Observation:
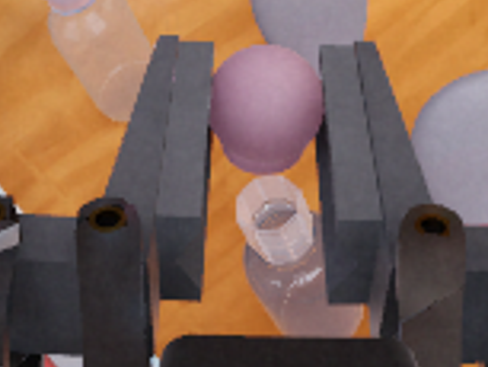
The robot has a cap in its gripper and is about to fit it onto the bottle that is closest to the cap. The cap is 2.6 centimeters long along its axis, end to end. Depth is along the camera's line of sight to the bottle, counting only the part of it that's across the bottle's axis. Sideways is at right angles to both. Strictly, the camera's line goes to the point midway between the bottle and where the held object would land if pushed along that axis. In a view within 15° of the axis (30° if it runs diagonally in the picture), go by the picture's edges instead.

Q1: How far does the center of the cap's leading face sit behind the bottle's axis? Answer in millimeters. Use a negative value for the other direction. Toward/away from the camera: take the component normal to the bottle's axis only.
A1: -4.3
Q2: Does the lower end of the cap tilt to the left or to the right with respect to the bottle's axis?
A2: left
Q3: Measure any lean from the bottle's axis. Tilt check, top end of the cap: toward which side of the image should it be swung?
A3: Left
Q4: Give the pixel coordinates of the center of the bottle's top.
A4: (267, 203)
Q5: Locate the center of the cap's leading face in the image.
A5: (263, 141)
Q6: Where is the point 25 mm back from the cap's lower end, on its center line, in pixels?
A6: (267, 65)
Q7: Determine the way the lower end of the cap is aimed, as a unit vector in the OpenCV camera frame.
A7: [-0.03, 0.66, 0.75]
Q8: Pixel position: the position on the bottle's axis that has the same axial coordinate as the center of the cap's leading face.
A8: (234, 136)
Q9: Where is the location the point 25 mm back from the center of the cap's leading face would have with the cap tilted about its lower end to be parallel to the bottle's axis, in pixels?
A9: (237, 81)
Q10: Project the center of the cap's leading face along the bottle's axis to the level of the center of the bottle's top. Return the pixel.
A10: (292, 208)
